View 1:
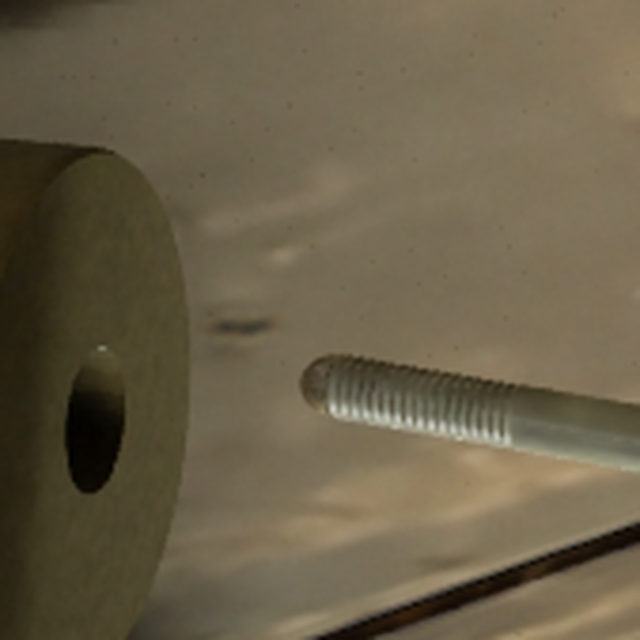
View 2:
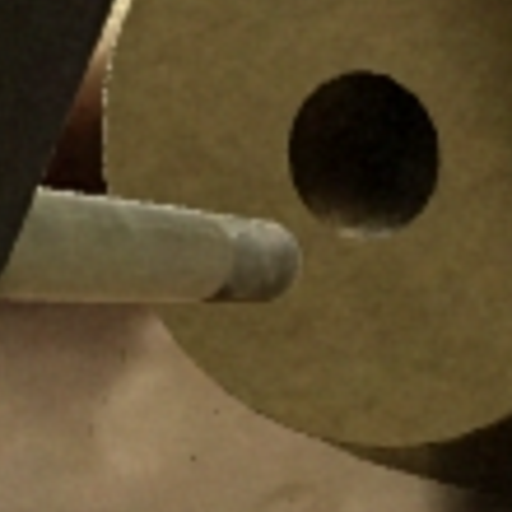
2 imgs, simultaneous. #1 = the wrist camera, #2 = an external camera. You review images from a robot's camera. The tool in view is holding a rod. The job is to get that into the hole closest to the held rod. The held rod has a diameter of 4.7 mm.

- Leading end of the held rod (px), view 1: (307, 380)
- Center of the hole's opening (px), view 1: (96, 421)
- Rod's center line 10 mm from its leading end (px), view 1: (441, 403)
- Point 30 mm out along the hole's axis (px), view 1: (544, 451)
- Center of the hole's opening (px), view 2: (362, 156)
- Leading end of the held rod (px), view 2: (273, 262)
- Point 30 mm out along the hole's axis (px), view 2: (138, 230)
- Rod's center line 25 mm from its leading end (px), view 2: (132, 251)
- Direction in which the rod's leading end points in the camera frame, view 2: [0.28, -0.18, 0.94]
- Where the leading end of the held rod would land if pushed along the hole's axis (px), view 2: (358, 228)
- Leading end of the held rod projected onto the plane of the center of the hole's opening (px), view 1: (114, 366)
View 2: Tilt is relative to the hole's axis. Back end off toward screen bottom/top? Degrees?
Toward screen top, 7.2°
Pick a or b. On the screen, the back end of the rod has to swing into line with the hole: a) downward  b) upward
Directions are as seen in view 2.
a
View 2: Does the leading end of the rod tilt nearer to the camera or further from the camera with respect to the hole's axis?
Further
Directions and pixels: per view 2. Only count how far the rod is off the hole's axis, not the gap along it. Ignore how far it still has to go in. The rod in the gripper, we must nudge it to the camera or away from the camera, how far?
To the camera, 2 mm.
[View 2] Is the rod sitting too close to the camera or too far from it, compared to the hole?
Too far
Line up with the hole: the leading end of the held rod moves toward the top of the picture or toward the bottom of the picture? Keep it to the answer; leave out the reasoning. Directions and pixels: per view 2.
Up
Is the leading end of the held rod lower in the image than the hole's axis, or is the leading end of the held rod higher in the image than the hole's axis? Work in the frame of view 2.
Lower
